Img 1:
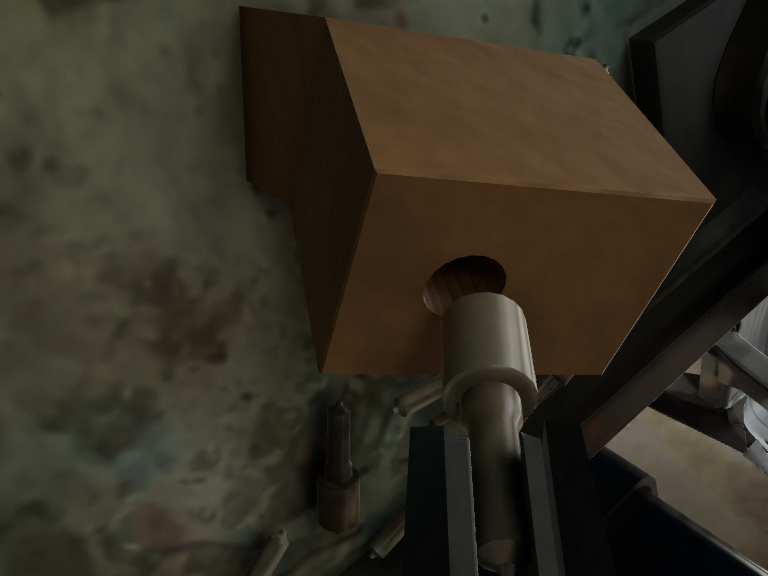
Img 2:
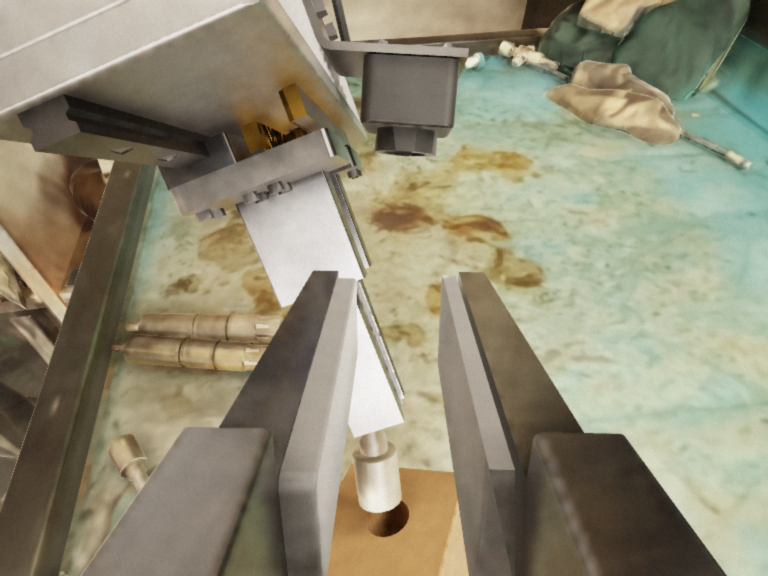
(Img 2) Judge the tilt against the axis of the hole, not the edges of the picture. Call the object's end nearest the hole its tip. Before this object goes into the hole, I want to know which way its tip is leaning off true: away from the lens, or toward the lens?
Toward the lens
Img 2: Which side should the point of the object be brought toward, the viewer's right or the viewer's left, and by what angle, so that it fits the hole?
The viewer's right, 11°
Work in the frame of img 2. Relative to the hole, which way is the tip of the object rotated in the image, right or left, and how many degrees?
Left, 11 degrees
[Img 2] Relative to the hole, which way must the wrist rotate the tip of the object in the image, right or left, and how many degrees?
Right, 11 degrees
